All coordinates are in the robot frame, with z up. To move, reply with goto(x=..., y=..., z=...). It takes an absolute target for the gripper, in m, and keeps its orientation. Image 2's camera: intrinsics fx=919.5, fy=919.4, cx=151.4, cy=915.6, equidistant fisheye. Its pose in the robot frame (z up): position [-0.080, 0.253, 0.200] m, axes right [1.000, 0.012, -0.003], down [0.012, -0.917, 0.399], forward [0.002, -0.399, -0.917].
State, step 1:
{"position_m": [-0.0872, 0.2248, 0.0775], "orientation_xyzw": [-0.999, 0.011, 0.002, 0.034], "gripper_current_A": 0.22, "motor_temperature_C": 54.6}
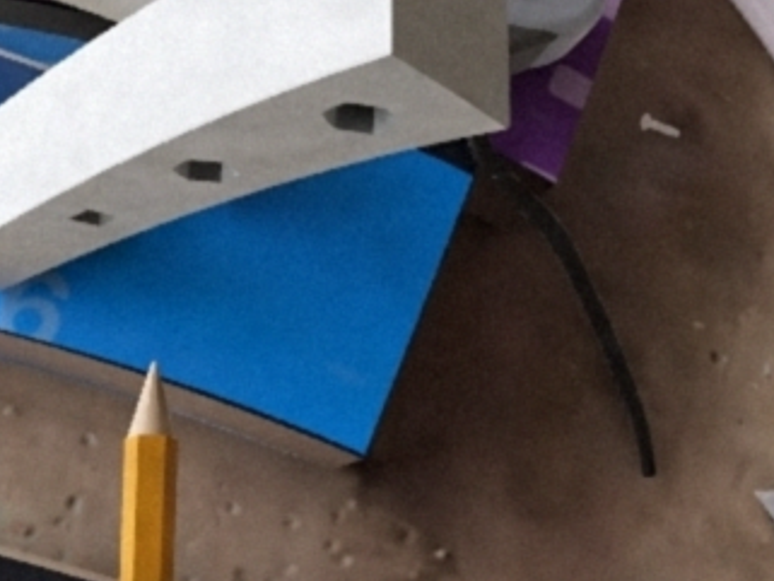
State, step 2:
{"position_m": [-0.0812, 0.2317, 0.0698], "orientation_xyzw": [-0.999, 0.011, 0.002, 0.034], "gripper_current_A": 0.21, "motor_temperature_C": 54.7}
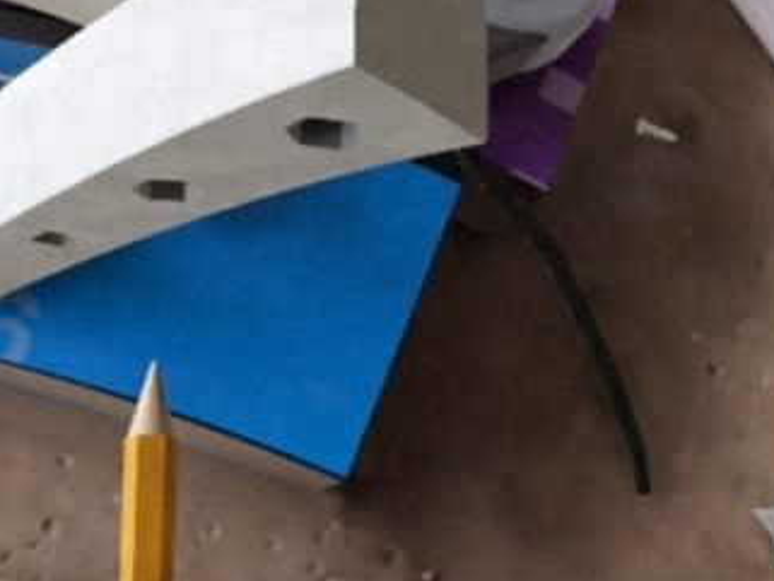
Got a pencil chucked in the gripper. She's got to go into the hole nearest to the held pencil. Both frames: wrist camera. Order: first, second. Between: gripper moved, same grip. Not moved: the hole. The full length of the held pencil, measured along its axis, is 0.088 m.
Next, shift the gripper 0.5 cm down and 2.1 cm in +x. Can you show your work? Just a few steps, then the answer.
Now at [-0.0812, 0.2317, 0.0698]
Move by [0.0210, 0.0000, -0.0050]
x: -0.0812 + 0.0210 = -0.0602
y: 0.2317 + 0.0000 = 0.2317
z: 0.0698 - 0.0050 = 0.0648
=> goto(x=-0.0602, y=0.2317, z=0.0648)

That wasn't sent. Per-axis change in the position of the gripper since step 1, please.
[0.0060, 0.0069, -0.0077]

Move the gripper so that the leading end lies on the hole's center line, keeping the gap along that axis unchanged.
goto(x=-0.0810, y=0.2317, z=0.0680)
